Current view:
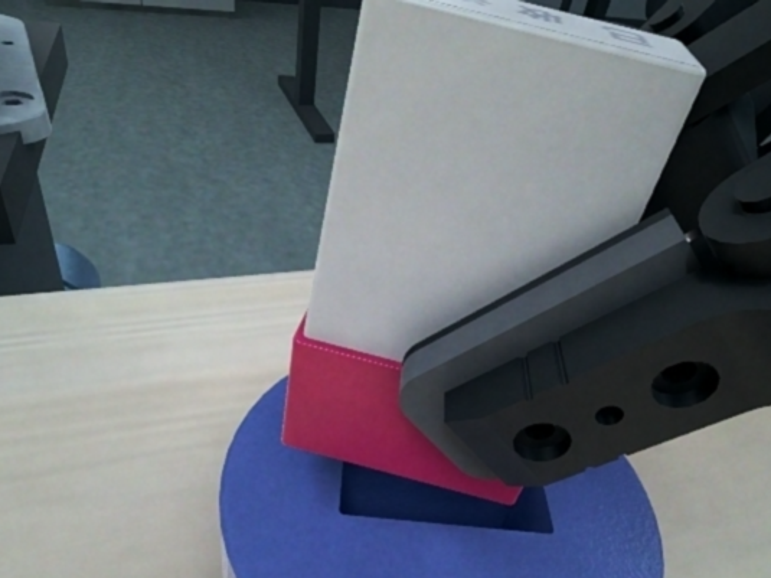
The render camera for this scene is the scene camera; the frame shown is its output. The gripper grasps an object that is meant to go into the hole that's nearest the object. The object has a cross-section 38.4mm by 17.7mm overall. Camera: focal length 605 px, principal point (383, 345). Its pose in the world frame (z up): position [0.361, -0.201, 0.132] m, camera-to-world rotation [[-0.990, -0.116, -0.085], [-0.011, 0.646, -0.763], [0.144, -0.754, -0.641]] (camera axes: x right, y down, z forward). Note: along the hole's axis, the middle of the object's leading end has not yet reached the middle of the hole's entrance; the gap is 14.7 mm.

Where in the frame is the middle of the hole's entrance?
(444, 481)

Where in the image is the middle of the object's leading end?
(404, 435)

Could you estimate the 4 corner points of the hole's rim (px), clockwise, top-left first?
(344, 434), (536, 454), (554, 534), (338, 514)

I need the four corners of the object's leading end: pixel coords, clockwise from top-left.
(310, 372), (515, 427), (514, 507), (279, 444)

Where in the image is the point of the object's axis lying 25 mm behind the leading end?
(440, 321)

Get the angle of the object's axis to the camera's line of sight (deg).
42.9

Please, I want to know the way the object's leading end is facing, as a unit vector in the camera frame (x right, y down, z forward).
[-0.18, 0.75, 0.64]

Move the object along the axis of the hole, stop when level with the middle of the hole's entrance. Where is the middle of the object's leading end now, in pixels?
(391, 487)

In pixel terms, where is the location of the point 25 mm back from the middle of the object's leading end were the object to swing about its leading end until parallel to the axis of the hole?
(433, 320)

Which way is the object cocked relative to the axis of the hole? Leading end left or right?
Left

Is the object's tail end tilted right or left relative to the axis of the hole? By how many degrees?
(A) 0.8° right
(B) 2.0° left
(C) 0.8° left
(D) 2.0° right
D

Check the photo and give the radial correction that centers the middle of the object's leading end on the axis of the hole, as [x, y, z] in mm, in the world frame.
[-10.2, -2.5, 0.0]

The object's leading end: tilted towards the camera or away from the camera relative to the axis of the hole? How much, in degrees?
0.7° towards

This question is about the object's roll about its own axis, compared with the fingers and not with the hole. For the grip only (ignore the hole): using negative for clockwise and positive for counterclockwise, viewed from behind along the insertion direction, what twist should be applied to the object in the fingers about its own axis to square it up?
6.1°

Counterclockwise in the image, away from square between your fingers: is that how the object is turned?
No

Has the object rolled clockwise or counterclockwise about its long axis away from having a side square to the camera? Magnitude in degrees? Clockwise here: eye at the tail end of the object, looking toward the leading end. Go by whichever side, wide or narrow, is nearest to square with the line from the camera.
3.9° counterclockwise

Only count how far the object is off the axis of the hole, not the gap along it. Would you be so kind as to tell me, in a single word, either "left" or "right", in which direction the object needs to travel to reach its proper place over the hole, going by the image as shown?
right

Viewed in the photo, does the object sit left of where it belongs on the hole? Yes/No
Yes

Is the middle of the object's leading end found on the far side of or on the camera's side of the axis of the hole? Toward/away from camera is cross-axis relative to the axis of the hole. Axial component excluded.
Camera's side

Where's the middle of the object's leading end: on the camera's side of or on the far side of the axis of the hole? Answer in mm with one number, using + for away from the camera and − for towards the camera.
-5

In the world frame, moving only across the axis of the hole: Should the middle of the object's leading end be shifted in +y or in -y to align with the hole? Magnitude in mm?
3 mm -y

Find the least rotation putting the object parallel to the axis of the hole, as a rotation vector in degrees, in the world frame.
[0, 2, 0]

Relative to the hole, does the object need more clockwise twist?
No.

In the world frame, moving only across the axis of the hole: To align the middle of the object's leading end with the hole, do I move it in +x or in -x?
-x
